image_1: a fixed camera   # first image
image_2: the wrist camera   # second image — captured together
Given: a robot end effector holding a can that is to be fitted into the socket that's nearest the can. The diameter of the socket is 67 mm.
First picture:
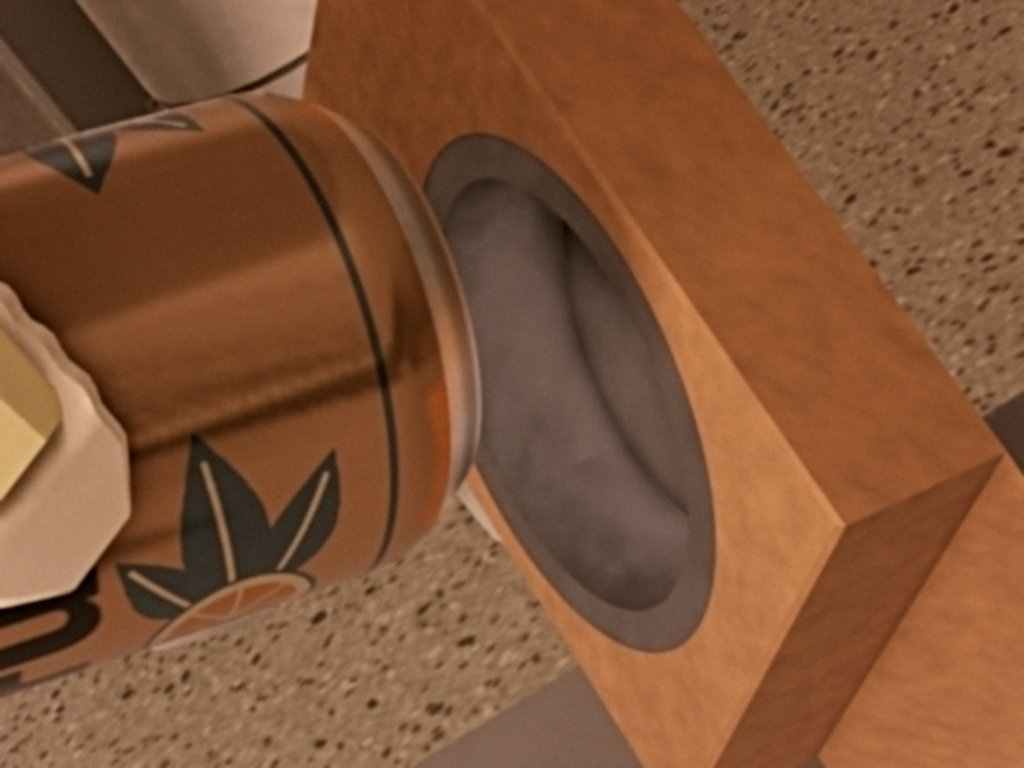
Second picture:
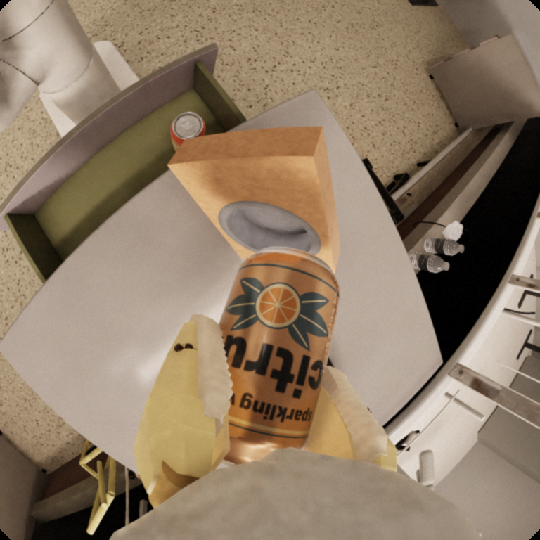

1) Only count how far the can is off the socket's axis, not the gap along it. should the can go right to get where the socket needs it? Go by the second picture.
no

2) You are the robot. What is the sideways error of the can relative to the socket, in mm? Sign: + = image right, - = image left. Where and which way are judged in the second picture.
+23.3 mm

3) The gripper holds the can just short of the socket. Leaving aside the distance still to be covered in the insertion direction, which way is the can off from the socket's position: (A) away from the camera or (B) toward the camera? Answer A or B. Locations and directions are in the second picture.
B

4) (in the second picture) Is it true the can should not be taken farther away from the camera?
No

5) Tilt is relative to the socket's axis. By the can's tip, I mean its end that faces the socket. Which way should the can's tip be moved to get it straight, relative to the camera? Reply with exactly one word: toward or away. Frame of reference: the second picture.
toward
